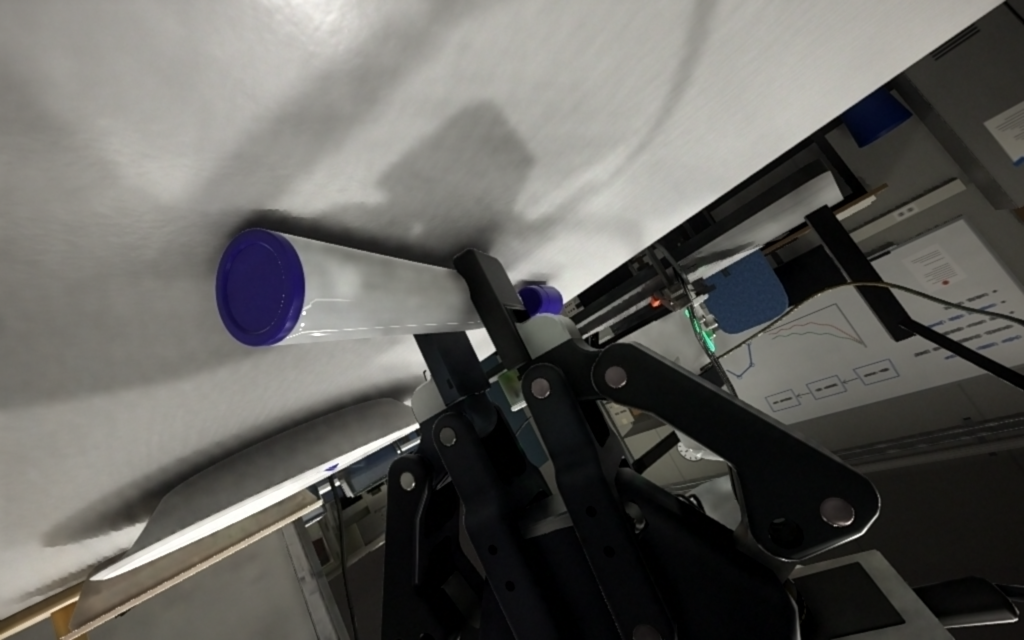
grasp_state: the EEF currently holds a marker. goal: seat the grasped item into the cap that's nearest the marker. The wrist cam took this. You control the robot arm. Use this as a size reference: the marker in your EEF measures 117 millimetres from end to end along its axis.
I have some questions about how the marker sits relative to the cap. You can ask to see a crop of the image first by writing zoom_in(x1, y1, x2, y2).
zoom_in(480, 250, 580, 350)
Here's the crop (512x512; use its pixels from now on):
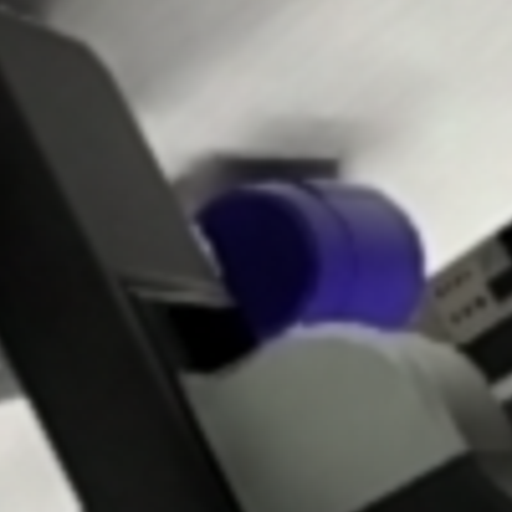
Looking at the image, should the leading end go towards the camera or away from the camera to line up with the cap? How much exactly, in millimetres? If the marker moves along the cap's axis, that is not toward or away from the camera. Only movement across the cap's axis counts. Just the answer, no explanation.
away, 3 mm
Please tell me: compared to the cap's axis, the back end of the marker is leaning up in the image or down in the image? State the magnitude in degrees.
Unclear from this view: probably between 30° up and 8° down. A closer look or another angle would help.
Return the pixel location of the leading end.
(213, 288)
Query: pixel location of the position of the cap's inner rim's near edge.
(310, 266)
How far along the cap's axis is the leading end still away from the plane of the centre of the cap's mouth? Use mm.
15 mm
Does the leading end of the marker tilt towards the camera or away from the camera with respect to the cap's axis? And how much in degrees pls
Hard to tell from this view: somewhere between 25° towards and 14° away. I'd look again from closer, or from another side.
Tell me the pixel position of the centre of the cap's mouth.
(247, 264)
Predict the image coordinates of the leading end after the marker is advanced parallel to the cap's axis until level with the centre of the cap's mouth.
(273, 289)
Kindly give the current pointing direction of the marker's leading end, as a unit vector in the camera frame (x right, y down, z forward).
[0.38, -0.01, 0.92]
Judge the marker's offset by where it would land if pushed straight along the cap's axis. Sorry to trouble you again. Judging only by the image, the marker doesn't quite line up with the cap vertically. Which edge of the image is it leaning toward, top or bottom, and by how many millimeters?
Bottom, 2 mm
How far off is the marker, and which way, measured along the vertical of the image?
2 mm toward the bottom
